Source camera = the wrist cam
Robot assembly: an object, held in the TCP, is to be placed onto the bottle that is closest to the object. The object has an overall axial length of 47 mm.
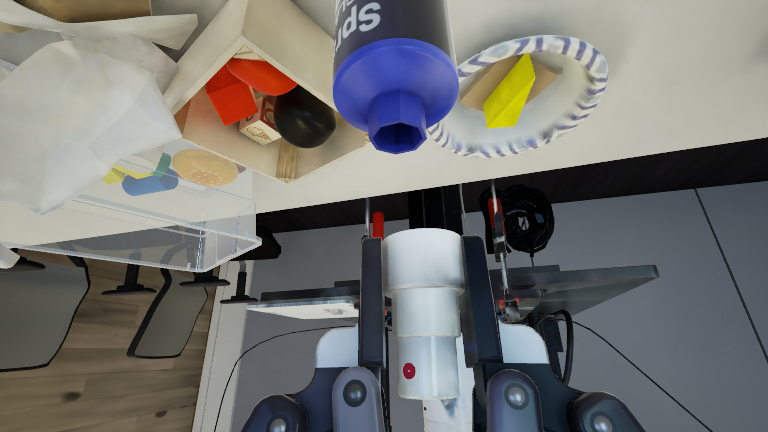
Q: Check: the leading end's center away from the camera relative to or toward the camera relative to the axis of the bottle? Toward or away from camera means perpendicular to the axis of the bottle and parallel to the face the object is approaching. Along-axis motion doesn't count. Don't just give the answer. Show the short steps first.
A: Leading end at x=421, y=241, bottle at x=398, y=138
Gap along the axis ≈ 40.6 mm
Pushed straight on, it lands at x=414, y=143
Its miss has a component of 5.3 px away from the camera
Scale that way ≈ 1.52 px/mm
Offset = 5.3 / 1.52 = 3.5 mm
So: away
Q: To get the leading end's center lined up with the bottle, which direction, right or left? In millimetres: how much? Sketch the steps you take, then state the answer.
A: Leading end at x=421, y=241, bottle at x=398, y=138
Gap along the axis ≈ 40.6 mm
Pushed straight on, it lands at x=414, y=143
Its miss has a component of 16.7 px right
Scale that way ≈ 2.59 px/mm
Offset = 16.7 / 2.59 = 6.4 mm
So: left, 6.4 mm
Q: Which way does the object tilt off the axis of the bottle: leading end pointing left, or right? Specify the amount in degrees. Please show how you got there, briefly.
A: Leading end at x=421, y=241
30 mm back along its center line: x=427, y=334
If it were straight, that would be at x=427, y=334
The difference has a component of 0.5 px left
At about 3.26 px/mm, that's 0.5 / 3.26 = 0.2 mm
Its back end leans asin(0.2 / 30) = 0° that way
So: 0 deg
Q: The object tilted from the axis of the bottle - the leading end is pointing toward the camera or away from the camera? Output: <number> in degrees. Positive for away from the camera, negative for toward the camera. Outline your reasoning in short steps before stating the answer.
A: If it were straight, the object would be seen about 72° from end-on
It's seen about 71° from end-on
Its back end leans 72 - 71 = 1° toward the camera, so its leading end points away from the camera
So: 1
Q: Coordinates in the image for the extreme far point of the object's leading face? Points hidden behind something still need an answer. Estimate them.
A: x=421, y=253
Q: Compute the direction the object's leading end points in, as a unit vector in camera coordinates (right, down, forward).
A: [-0.01, -0.92, 0.40]
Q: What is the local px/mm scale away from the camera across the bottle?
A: 1.6
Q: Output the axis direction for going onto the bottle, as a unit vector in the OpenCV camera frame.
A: [-0.02, -0.92, 0.38]
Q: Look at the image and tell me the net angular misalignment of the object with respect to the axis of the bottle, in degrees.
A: 1 deg
